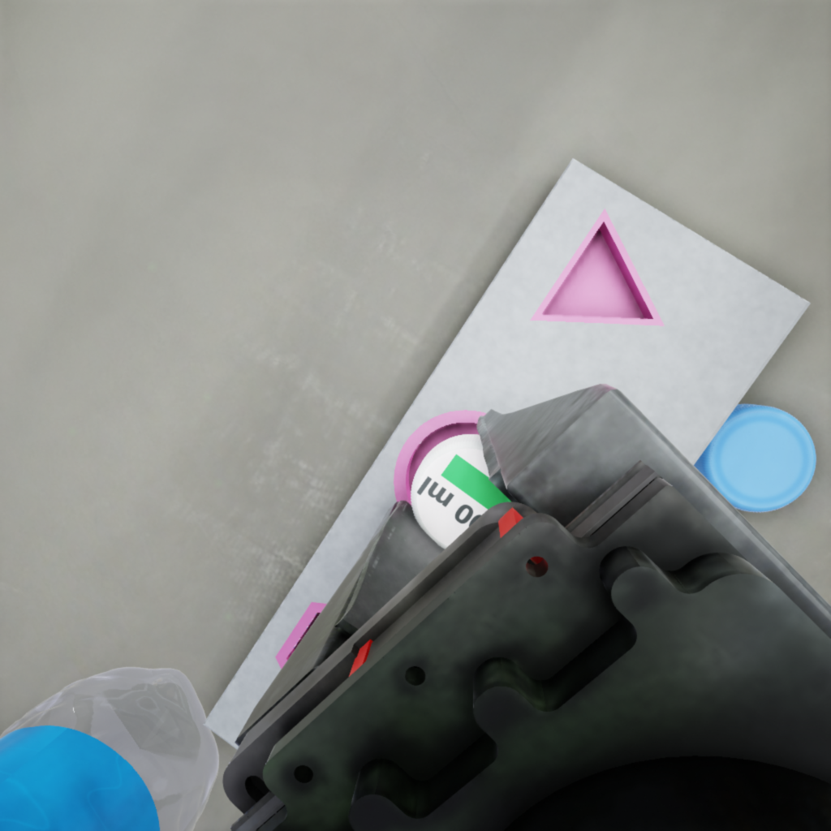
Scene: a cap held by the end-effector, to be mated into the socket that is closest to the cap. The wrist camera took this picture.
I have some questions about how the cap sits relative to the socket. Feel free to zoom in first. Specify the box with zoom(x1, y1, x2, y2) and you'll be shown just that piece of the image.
zoom(360, 310, 630, 580)
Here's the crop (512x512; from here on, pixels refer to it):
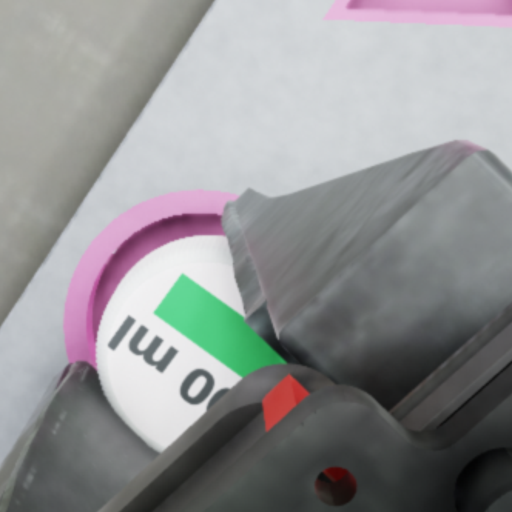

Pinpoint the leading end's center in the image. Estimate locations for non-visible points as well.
(210, 340)

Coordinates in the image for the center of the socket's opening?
(199, 327)

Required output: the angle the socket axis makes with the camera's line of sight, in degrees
9

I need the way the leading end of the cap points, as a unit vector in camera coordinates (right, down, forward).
[0.15, -0.10, 0.98]

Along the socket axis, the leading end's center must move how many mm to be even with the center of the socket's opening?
Can't tell exactly when looking along the axis: about 0 to 14 mm. A look from the side would help.

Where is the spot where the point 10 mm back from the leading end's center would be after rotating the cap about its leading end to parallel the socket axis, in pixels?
(209, 352)

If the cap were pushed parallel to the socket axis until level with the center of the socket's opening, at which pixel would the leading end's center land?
(212, 329)

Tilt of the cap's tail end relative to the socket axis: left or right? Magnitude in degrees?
2 degrees left

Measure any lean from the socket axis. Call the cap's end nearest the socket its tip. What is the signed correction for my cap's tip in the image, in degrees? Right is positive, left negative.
-2°

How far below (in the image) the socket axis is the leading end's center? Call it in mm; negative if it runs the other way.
+0.3

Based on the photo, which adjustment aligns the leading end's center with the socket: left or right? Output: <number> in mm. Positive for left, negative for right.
+2.0

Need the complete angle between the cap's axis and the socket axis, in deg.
4
